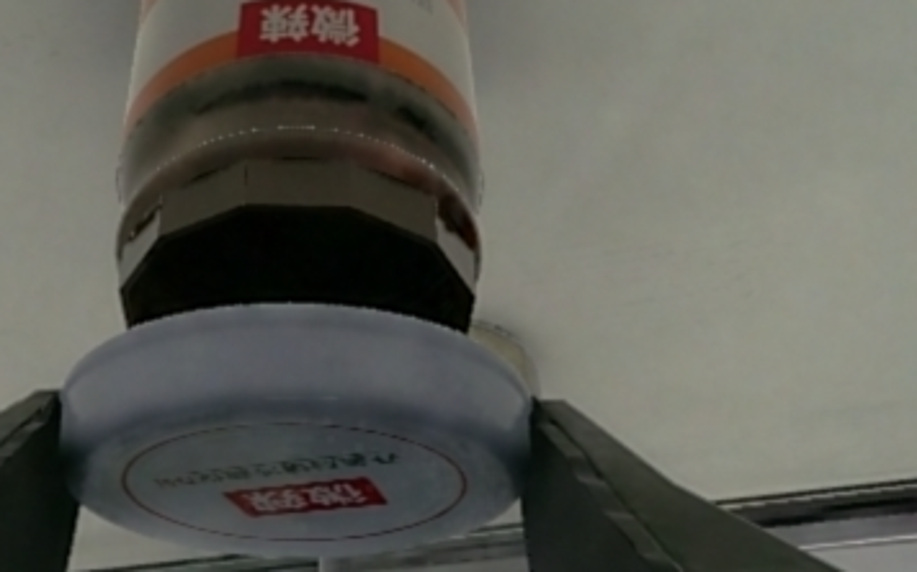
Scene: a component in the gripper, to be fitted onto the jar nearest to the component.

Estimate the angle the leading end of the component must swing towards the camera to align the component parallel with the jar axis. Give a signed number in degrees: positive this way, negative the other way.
-8

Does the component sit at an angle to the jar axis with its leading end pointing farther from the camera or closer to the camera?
closer

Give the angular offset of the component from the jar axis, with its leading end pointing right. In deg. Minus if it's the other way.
-1

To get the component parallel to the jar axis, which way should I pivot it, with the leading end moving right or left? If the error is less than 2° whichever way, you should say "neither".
neither

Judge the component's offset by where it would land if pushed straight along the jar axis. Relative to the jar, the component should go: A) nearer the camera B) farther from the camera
B

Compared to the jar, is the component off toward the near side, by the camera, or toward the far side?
Toward the near side, 12 mm.
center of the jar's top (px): [296, 322]
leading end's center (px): [295, 414]
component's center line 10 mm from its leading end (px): [294, 484]
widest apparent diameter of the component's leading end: 469 px
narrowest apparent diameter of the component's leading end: 190 px
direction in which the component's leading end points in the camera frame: [0.01, -0.90, 0.44]
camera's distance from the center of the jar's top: 17.3 cm
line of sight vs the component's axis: 67°
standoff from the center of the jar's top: 24 mm
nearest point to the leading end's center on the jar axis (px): [293, 456]
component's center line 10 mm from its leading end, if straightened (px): [293, 479]
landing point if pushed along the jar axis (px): [298, 276]
